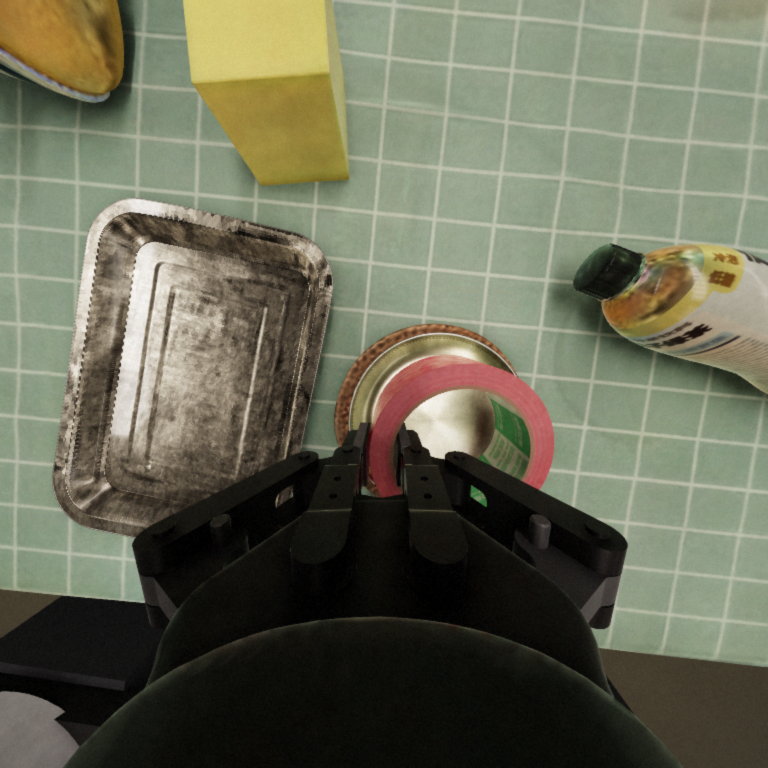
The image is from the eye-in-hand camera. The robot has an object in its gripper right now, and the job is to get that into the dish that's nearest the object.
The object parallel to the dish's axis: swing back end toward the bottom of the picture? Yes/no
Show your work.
Leading end at x=442, y=425
30 mm back along its center line: x=454, y=445
If it were straight, that would be at x=454, y=437
The difference has a component of 8.3 px toward the bottom of the picture
At about 1.65 px/mm, that's 8.3 / 1.65 = 5.0 mm
Its back end leans asin(5.0 / 30) = 10° that way, so its leading end points toward the top of the picture
=> No

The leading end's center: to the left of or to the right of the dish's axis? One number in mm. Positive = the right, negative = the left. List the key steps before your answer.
Leading end at x=442, y=425, dish at x=439, y=424
Gap along the axis ≈ 10.4 mm
Pushed straight in, it lands at x=439, y=422
Its miss has a component of 0.4 px to the right
Scale that way ≈ 1.31 px/mm
Offset = 0.4 / 1.31 = 0.3 mm
=> 0.3
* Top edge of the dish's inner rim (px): x=440, y=336
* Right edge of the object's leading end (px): x=513, y=425
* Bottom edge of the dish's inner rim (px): x=438, y=508
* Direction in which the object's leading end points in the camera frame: [0.00, -0.22, 0.97]
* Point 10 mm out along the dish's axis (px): x=442, y=427
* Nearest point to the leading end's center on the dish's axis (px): x=442, y=427
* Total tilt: 10°
